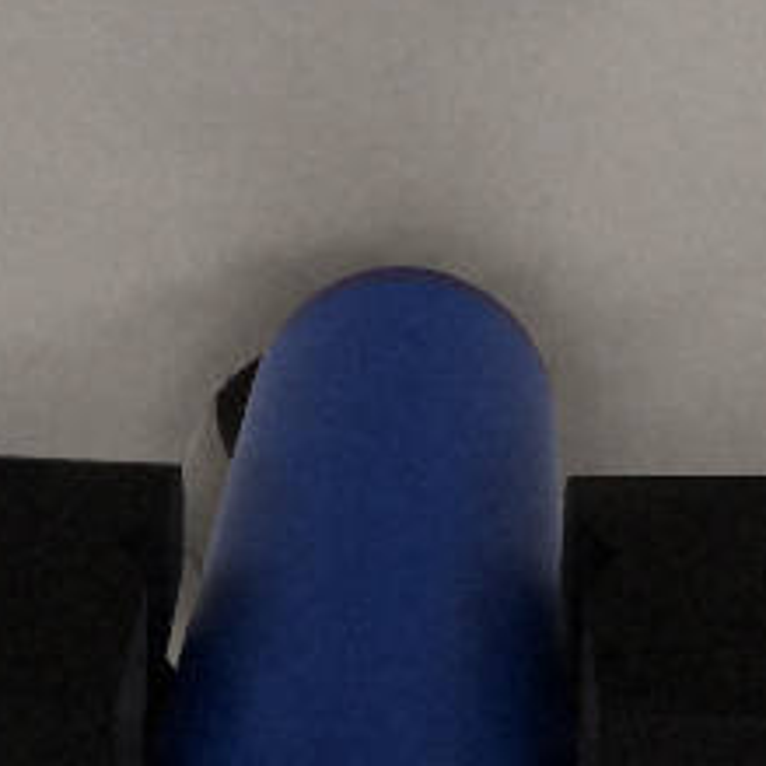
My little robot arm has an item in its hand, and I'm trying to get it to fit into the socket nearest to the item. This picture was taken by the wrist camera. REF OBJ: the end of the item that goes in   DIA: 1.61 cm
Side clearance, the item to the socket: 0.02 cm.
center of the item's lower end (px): x=402, y=418
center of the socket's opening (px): x=329, y=495
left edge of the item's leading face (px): x=251, y=392
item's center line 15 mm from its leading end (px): x=387, y=577
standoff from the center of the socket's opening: 8.0 mm
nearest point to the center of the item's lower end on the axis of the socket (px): x=316, y=564
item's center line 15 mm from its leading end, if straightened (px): x=386, y=555
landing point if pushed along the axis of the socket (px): x=409, y=360

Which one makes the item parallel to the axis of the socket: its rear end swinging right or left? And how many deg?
1 deg left

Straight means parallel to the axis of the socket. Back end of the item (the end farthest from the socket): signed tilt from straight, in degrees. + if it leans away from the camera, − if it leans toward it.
4°

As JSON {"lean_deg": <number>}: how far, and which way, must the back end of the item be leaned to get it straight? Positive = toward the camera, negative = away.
{"lean_deg": 4}

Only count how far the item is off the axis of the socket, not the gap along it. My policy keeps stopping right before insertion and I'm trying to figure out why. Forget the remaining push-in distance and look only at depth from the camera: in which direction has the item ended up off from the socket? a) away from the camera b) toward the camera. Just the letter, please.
b

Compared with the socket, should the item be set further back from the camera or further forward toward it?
Further back
